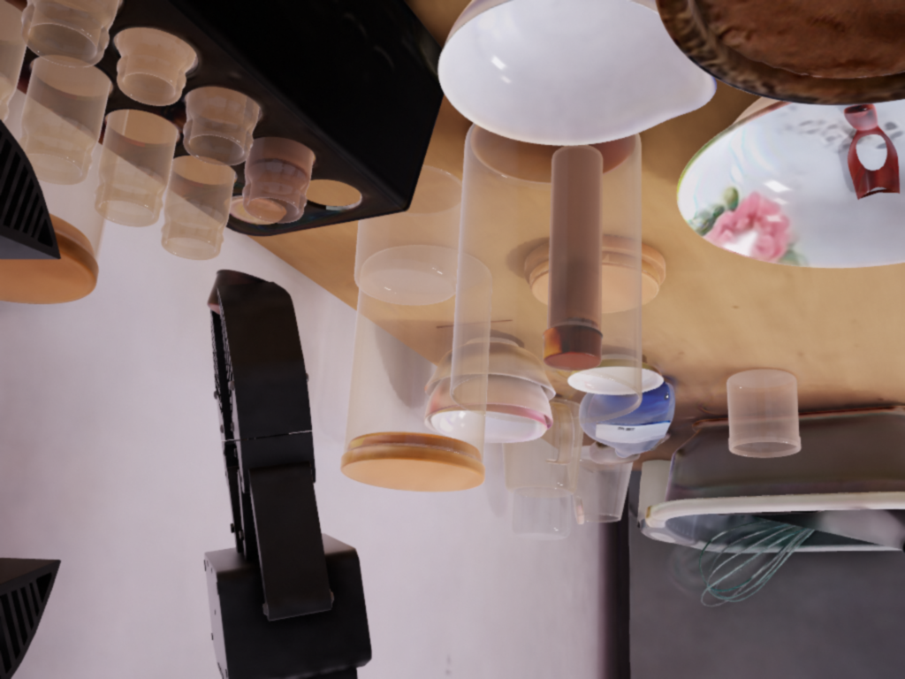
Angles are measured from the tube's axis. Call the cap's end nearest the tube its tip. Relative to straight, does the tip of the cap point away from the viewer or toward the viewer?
toward
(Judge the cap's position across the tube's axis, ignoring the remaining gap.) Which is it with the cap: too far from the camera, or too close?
Too close to the camera, 1.8 mm.
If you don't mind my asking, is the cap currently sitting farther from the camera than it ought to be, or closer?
closer
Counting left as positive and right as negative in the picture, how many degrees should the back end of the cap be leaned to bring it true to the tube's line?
-11°
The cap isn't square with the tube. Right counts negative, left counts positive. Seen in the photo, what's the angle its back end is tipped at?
11°
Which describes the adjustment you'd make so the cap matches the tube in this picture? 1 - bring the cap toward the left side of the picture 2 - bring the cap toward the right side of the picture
2
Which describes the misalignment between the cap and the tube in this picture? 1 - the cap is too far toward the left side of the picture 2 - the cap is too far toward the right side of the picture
1
